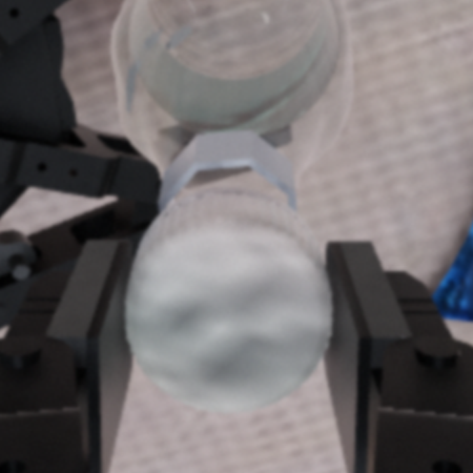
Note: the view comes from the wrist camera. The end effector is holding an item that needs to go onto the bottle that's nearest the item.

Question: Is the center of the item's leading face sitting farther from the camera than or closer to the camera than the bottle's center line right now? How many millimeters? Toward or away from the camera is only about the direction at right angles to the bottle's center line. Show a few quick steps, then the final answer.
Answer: Leading end at (228, 277), bottle at (229, 222)
Gap along the axis ≈ 15.0 mm
Pushed straight on, it lands at (230, 234)
Its miss has a component of 11.1 px farther from the camera
Scale that way ≈ 5.01 px/mm
Offset = 11.1 / 5.01 = 2.2 mm
Final answer: Farther, 2.2 mm
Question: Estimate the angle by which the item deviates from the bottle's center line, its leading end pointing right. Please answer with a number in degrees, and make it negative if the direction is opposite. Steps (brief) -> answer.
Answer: Leading end at (228, 277)
10 mm back along its center line: (228, 301)
If it were straight, that would be at (228, 310)
The difference has a component of 0.5 px right
At about 6.45 px/mm, that's 0.5 / 6.45 = 0.1 mm
Its tail end leans asin(0.1 / 10) = 1° that way, so its leading end points left
Final answer: -1
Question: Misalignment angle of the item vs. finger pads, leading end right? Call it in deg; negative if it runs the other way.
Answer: 0
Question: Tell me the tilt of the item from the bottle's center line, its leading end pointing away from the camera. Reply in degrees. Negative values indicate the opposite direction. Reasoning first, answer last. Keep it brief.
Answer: Leading end at (228, 277)
10 mm back along its center line: (228, 301)
If it were straight, that would be at (228, 310)
The difference has a component of 8.1 px closer to the camera
At about 5.6 px/mm, that's 8.1 / 5.6 = 1.4 mm
Its tail end leans asin(1.4 / 10) = 8° that way, so its leading end points farther from the camera
Final answer: 8
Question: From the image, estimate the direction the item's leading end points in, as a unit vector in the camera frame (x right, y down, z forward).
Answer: [0.00, -0.19, 0.98]
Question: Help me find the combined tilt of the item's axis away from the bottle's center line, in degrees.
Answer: 8°
